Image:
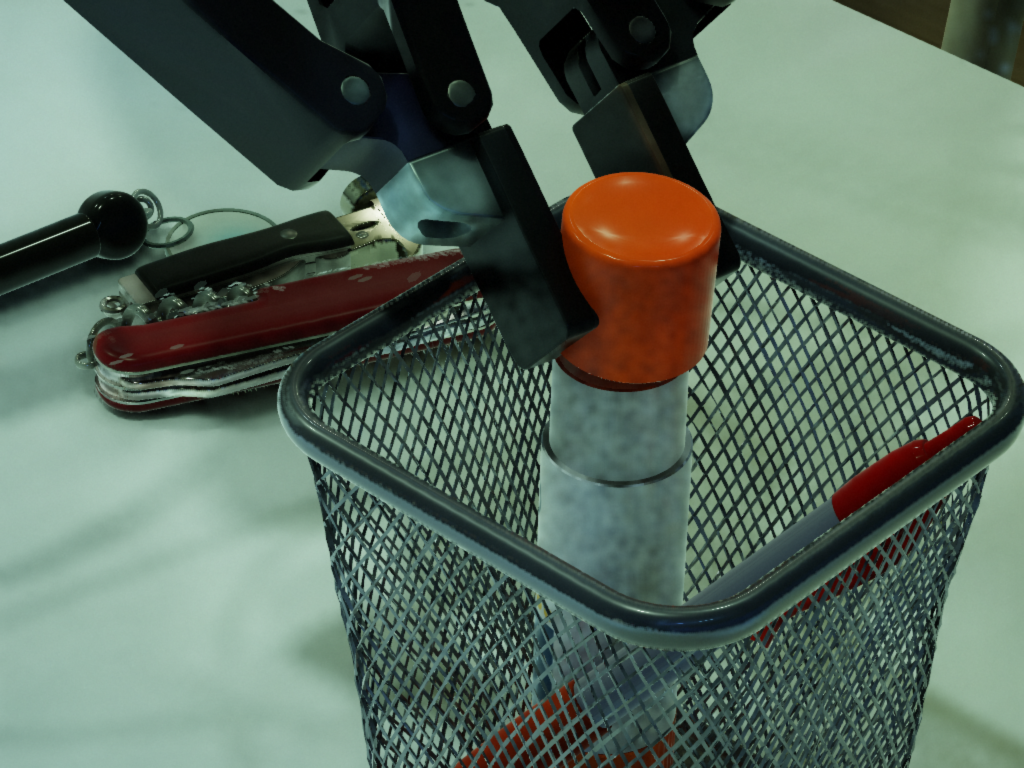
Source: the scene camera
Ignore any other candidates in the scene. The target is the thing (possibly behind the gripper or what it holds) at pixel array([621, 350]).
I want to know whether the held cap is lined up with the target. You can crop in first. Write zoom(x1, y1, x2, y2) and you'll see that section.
zoom(480, 100, 800, 420)
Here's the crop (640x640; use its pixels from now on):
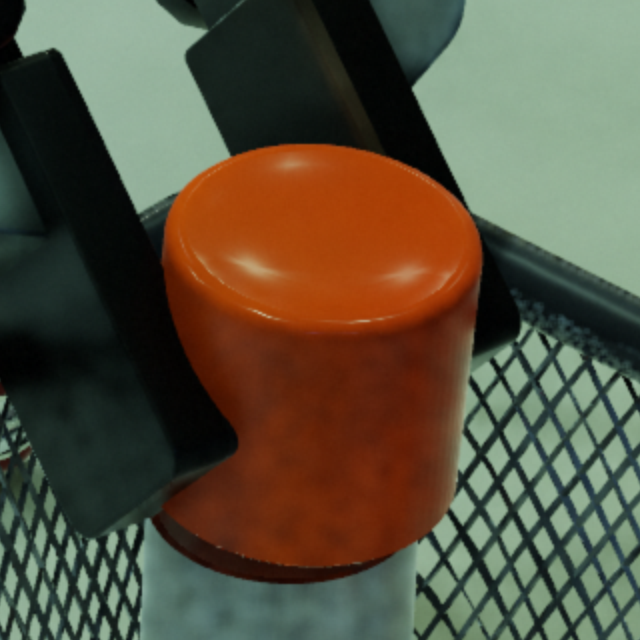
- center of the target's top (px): (283, 501)
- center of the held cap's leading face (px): (298, 469)
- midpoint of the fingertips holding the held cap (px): (310, 439)
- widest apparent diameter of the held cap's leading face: 317 px
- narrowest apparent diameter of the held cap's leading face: 194 px
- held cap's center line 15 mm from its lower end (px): (314, 329)
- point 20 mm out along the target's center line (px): (292, 309)
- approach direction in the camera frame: [-0.02, 0.81, 0.59]
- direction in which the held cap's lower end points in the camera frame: [-0.07, 0.78, 0.63]
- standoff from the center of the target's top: 4 mm
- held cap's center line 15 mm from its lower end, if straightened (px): (305, 324)
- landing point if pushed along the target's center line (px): (296, 510)
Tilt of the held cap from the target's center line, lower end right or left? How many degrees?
left, 3°
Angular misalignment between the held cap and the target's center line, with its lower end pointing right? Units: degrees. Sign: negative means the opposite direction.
-3
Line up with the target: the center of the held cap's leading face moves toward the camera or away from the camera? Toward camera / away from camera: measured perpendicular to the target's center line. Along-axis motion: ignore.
away
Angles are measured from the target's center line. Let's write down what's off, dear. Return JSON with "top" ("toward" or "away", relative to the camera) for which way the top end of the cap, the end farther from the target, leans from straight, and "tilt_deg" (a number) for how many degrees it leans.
{"top": "toward", "tilt_deg": 3}
